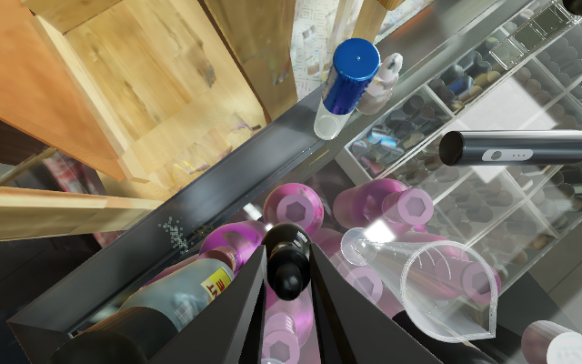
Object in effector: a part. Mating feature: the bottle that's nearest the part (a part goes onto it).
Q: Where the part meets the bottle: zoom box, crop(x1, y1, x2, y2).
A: crop(230, 230, 330, 330)
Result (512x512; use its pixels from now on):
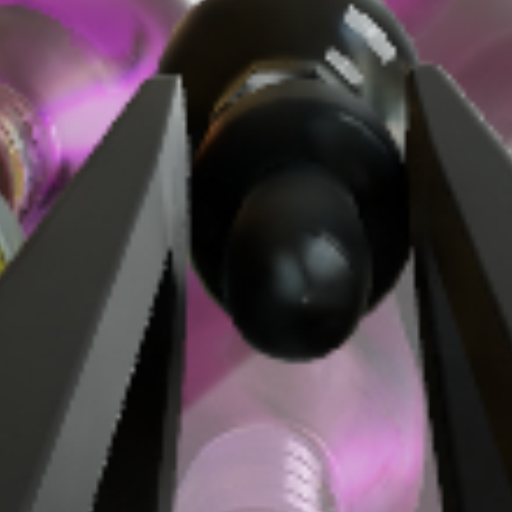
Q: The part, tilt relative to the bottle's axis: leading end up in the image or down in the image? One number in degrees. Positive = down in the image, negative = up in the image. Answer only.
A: -0.4
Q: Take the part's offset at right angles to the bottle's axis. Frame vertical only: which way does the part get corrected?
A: Toward the top
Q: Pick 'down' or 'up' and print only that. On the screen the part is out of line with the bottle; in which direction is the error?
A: down
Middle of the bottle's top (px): (285, 150)
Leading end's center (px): (299, 186)
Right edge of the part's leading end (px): (406, 186)
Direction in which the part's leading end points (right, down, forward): [0.00, 0.13, 0.99]
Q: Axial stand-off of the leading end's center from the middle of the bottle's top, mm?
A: Unclear when looking along the axis: about 0 to 5 mm. A look from the side would help.
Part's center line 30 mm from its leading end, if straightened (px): (298, 279)
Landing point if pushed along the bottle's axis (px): (299, 181)
